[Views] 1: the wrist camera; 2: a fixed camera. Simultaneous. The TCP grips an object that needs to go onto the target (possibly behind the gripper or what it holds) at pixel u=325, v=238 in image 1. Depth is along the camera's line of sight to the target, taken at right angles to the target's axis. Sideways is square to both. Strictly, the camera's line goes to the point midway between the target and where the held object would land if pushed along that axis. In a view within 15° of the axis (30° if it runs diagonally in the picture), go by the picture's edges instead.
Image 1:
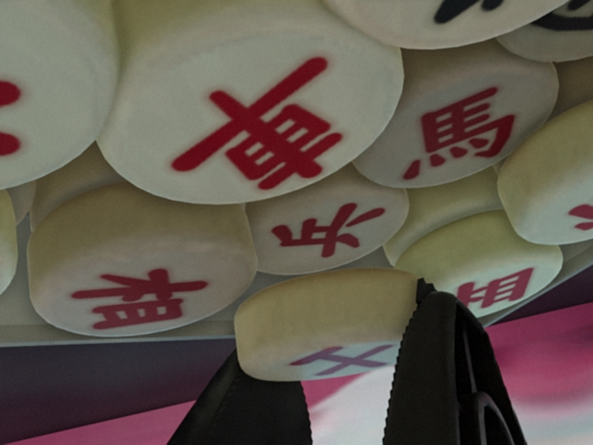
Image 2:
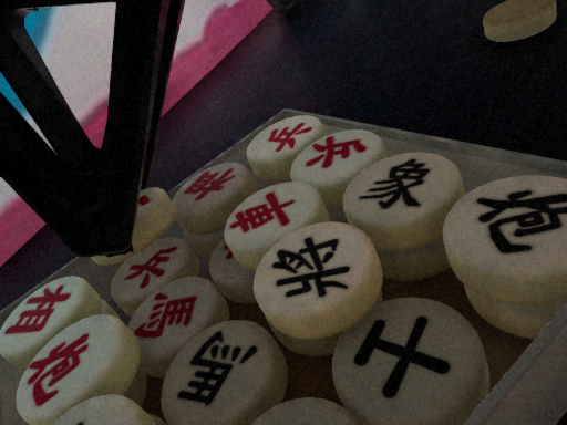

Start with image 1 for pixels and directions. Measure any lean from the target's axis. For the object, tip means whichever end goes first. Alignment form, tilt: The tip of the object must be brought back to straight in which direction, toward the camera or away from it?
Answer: The tip must be brought back 5° away from the camera.
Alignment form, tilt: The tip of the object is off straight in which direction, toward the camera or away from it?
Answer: The tip is off straight by 5° toward the camera.
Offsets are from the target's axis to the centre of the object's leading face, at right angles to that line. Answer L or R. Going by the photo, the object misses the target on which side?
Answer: L
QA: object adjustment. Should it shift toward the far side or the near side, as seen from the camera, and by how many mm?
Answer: Far side, 2.9 mm
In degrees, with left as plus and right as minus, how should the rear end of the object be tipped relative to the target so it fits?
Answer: -7°
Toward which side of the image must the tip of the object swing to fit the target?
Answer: Left
